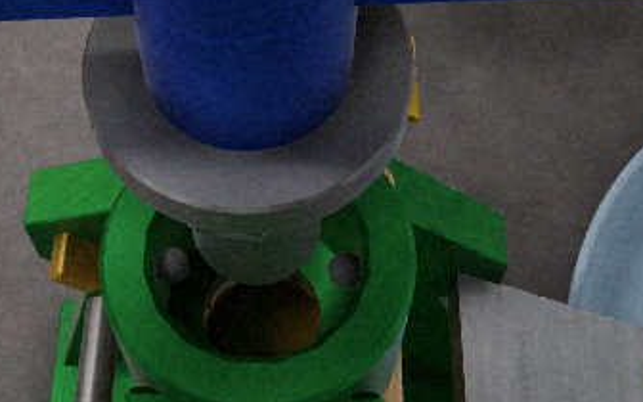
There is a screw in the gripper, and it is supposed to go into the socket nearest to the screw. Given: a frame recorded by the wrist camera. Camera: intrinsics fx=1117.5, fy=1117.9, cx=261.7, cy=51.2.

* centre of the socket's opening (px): (256, 251)
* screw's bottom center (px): (257, 230)
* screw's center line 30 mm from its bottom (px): (248, 61)
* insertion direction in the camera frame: [0.02, 0.54, 0.84]
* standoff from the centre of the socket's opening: 0.3 mm
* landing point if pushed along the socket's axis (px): (257, 231)

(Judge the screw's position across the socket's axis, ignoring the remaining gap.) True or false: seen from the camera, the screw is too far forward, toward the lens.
False

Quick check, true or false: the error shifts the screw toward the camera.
False
